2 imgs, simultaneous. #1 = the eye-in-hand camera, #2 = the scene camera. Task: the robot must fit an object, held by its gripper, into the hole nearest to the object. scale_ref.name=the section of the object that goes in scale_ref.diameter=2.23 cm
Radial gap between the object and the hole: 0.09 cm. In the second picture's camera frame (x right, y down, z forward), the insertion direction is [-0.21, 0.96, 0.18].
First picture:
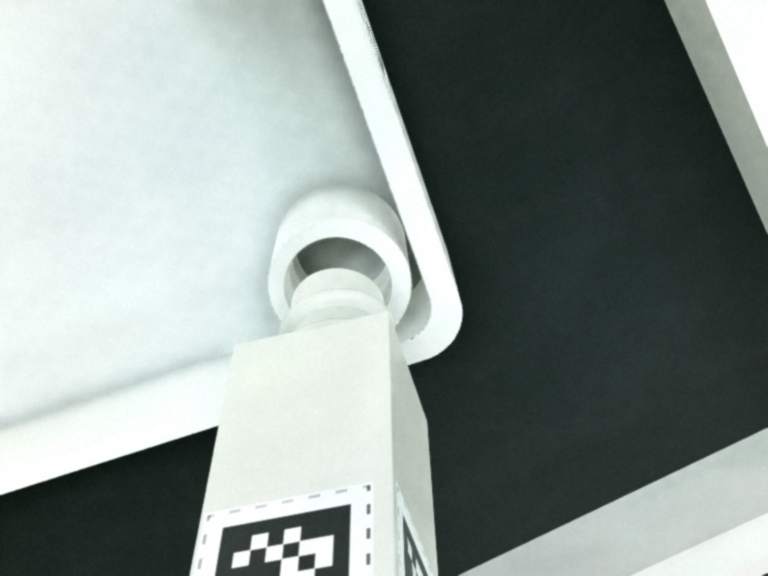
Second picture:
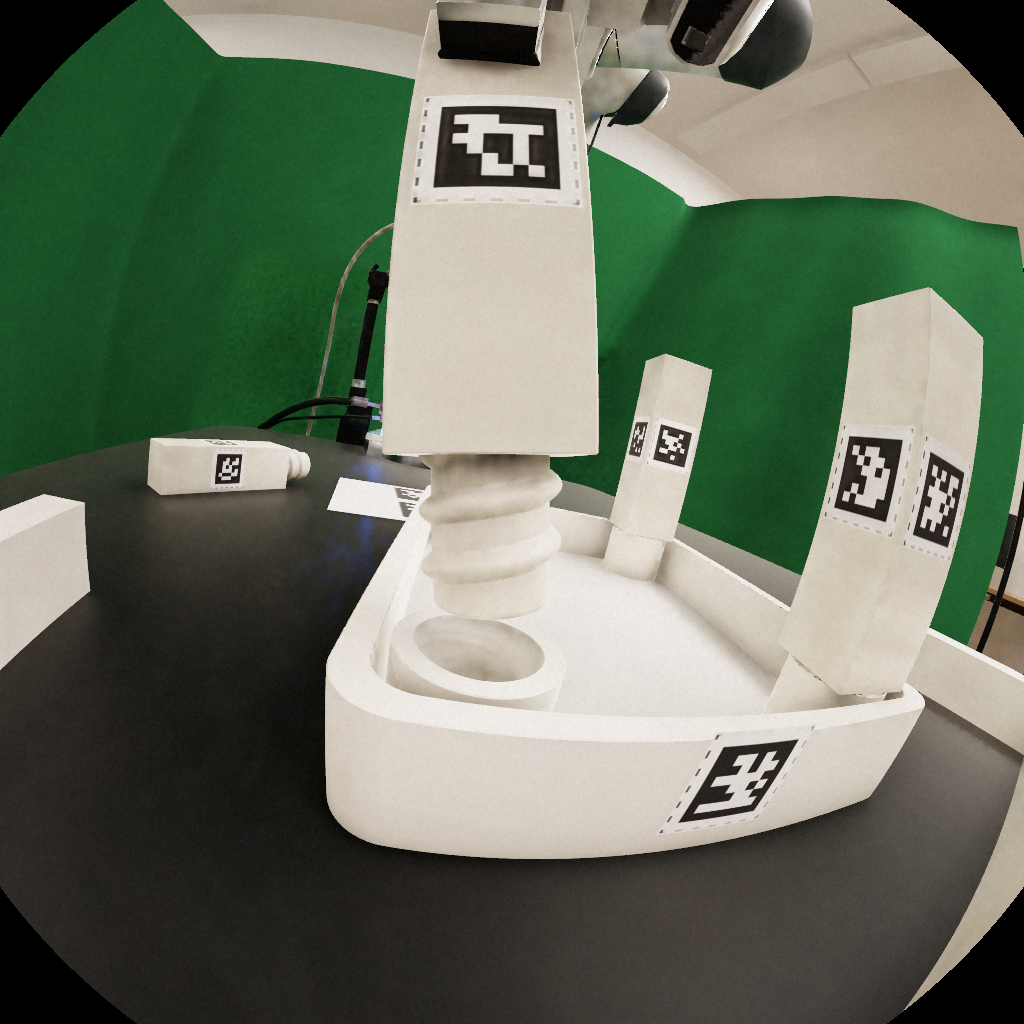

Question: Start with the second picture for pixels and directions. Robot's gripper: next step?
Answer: Tilt the object's tail end 12 degrees right and 4 degrees to the near side, pivoting on its leading end. Then slide it straight in.
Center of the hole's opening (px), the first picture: (337, 287)
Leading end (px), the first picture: (338, 303)
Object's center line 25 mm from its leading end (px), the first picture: (334, 382)
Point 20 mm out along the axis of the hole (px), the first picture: (336, 326)
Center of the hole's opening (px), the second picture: (480, 644)
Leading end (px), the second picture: (490, 602)
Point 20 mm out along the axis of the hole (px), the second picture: (502, 542)
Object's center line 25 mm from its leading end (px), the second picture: (490, 459)
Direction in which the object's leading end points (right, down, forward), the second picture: [-0.01, 0.99, 0.11]
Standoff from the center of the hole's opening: 0.0089 m
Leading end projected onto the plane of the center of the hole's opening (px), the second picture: (481, 645)
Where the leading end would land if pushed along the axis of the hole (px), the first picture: (339, 286)

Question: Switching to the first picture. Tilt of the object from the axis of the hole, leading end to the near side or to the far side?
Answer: Near side

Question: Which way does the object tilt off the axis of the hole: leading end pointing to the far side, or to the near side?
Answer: Near side
